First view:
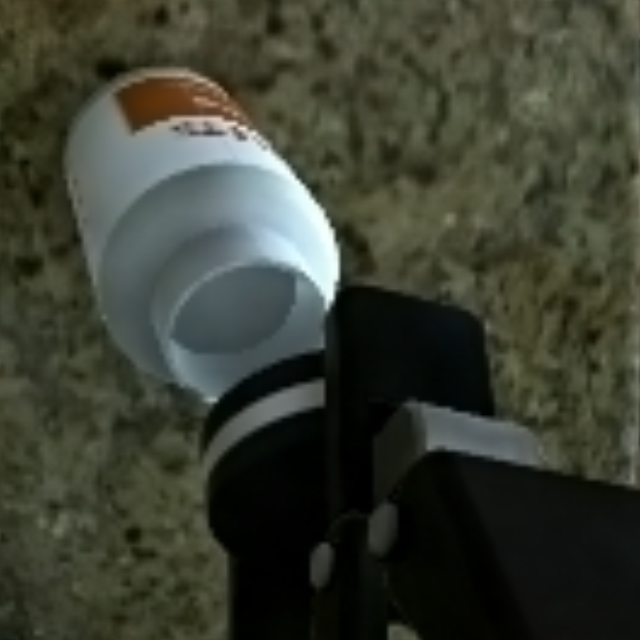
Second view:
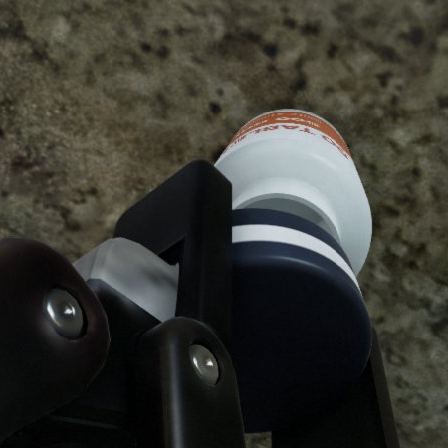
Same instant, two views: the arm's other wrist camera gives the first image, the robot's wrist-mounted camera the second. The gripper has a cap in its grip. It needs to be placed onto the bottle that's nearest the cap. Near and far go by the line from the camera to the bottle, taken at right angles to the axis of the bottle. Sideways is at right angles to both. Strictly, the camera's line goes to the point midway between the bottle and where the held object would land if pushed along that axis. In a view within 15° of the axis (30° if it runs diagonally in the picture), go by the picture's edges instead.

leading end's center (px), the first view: (332, 431)
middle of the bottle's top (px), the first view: (248, 335)
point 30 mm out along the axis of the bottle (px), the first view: (293, 426)
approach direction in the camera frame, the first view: [-0.26, -0.58, 0.77]
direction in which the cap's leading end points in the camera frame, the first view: [-0.10, -0.82, 0.57]
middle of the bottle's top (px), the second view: (277, 256)
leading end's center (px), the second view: (246, 299)
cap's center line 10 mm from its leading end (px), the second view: (251, 338)
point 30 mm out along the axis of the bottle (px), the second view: (271, 304)
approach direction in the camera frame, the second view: [0.10, -0.25, 0.96]
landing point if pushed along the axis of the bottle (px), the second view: (260, 232)
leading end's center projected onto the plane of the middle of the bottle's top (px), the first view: (260, 302)
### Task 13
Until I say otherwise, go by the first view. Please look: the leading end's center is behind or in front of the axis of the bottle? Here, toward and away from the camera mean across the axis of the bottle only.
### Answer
in front
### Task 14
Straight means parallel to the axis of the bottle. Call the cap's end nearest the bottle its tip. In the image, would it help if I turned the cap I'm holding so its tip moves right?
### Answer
No
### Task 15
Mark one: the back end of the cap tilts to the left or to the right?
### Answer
left
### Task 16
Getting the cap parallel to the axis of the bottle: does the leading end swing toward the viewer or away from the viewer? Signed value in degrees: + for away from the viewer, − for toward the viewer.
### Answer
+14
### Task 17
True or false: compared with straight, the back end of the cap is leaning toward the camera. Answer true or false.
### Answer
false
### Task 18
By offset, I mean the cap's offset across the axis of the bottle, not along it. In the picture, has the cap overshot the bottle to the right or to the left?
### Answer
It has overshot to the right.
